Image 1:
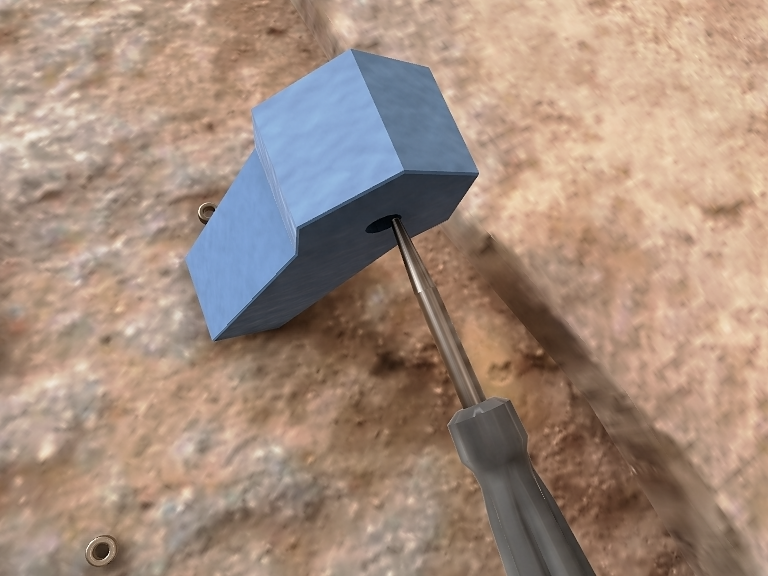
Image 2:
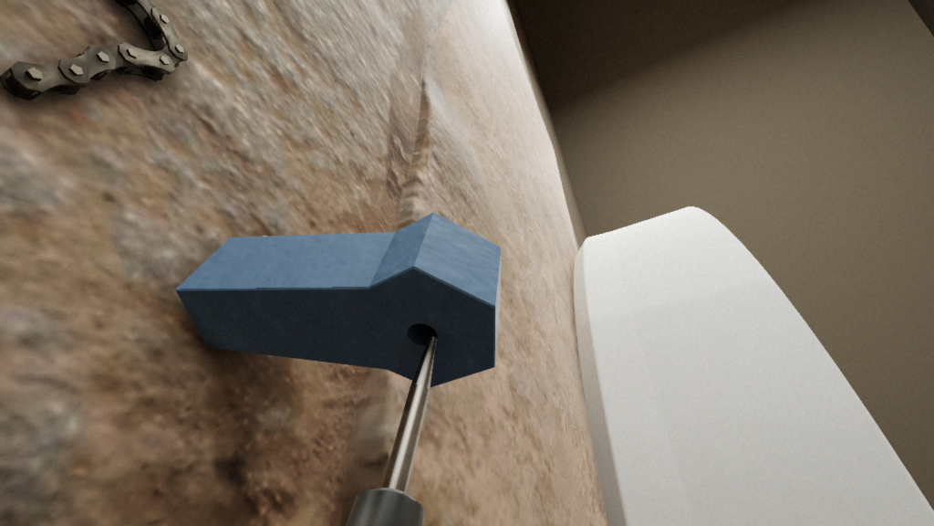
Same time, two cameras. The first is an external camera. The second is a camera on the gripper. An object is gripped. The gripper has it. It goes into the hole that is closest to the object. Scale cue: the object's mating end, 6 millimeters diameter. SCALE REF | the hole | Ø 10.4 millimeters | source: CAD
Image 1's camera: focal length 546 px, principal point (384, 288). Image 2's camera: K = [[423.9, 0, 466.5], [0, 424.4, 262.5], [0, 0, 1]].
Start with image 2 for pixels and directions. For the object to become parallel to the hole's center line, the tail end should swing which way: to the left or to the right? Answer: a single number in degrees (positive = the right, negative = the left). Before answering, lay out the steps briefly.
Leading end at (432, 338)
50 mm back along its center line: (393, 494)
If it were straight, that would be at (393, 492)
The difference has a component of 0.2 px to the right
At about 4.24 px/mm, that's 0.2 / 4.24 = 0.0 mm
Its tail end leans asin(0.0 / 50) = 0° that way
Answer: 0

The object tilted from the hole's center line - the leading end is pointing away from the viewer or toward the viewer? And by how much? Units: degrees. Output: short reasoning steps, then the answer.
If it were straight, the object would be seen about 47° from end-on
It's seen about 48° from end-on
Its tail end leans 48 - 47 = 1° away from the viewer, so its leading end points toward the viewer
Answer: 1° toward
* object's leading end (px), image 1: (394, 219)
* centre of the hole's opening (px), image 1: (383, 224)
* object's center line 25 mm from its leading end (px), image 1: (432, 306)
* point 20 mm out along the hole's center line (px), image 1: (412, 292)
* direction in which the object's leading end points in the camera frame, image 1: [-0.38, -0.90, 0.20]
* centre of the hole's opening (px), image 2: (422, 335)
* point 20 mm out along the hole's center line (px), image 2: (408, 384)
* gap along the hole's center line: 0.6 mm
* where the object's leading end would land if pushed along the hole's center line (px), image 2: (433, 337)
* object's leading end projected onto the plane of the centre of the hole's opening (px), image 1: (393, 217)
